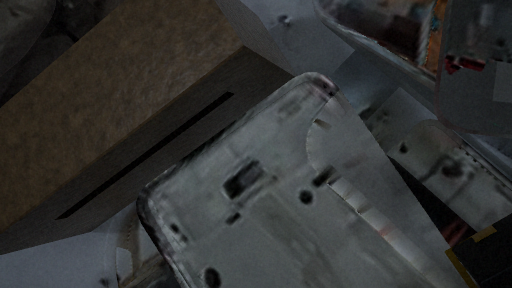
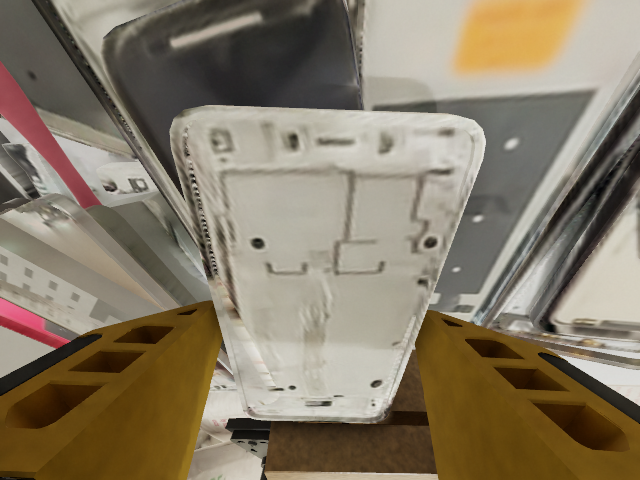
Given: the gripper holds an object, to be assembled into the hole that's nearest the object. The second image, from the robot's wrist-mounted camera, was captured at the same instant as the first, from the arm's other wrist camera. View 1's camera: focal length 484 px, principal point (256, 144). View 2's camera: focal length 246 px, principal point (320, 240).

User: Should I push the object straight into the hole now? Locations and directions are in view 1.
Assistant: Not yet. Tilt the object's back end 2 degrees to the left and 5 degrees nearer to the camera, pivoting on its leading end. Move the object 24.5 mm to the left and 13.3 mm further from the camera. Then guide it straight in.
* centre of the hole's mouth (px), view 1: (140, 159)
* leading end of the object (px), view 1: (219, 133)
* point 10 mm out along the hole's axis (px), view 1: (155, 186)
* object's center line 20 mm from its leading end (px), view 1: (256, 190)
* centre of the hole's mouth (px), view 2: (364, 417)
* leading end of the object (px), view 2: (315, 416)
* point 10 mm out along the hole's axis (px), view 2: (367, 410)
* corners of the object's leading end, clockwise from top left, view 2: (255, 409), (375, 412), (377, 423), (253, 420)
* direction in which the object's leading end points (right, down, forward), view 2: [-0.03, 0.85, 0.53]
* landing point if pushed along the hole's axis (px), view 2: (315, 422)
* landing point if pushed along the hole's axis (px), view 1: (204, 109)
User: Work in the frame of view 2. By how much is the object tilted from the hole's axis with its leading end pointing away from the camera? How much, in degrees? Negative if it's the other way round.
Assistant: -5
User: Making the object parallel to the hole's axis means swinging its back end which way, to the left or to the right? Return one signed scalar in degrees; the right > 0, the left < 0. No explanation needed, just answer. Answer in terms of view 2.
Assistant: 2
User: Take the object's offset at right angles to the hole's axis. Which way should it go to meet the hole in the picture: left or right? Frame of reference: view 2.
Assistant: Right
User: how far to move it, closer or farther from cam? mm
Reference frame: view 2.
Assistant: farther, 11.5 mm
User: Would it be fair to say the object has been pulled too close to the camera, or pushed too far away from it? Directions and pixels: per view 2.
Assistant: pulled
